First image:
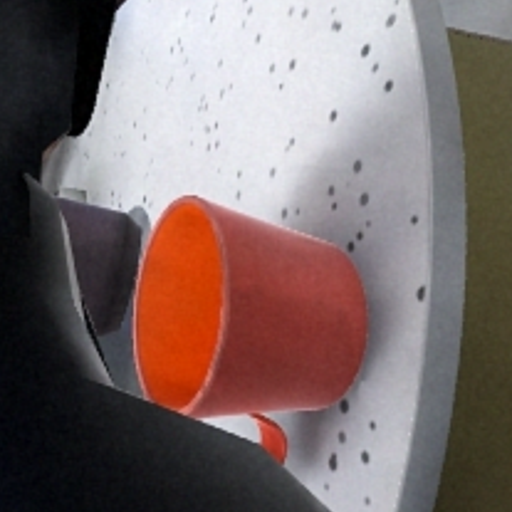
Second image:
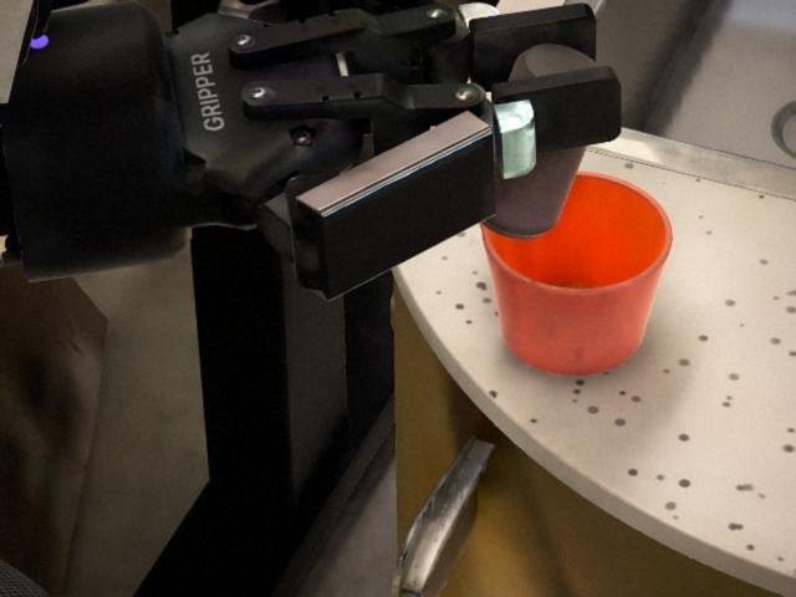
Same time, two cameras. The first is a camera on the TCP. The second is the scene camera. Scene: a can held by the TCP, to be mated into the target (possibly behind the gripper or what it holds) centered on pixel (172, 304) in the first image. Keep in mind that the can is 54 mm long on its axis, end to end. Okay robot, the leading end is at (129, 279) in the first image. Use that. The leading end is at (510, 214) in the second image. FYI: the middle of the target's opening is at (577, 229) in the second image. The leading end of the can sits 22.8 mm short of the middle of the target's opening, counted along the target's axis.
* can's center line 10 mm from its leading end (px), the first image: (84, 267)
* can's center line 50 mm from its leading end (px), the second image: (561, 79)
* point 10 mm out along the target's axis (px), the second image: (578, 204)
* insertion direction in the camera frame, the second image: [0.00, 0.75, 0.66]
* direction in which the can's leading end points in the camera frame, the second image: [-0.27, 0.75, 0.60]
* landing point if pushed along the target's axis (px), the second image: (508, 272)
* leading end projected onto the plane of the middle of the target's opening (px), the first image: (226, 292)
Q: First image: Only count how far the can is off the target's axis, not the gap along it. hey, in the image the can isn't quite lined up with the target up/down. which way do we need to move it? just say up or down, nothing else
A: down
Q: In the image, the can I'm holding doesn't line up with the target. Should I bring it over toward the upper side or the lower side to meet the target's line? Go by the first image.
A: lower
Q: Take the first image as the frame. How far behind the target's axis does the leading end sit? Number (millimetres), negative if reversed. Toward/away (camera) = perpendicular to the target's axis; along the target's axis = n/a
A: -29
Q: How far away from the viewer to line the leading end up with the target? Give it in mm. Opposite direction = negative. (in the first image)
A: 29
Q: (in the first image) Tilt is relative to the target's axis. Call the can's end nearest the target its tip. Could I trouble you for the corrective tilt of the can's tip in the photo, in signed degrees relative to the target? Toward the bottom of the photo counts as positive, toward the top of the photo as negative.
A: -6°
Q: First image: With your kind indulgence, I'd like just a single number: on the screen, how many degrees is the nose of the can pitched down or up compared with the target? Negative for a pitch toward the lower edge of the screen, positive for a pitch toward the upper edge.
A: -6°
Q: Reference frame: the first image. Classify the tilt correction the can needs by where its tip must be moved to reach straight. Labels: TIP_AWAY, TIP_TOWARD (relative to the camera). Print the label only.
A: TIP_AWAY
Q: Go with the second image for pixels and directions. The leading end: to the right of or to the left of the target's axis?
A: left
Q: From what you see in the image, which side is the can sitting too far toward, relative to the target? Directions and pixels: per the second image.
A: The left
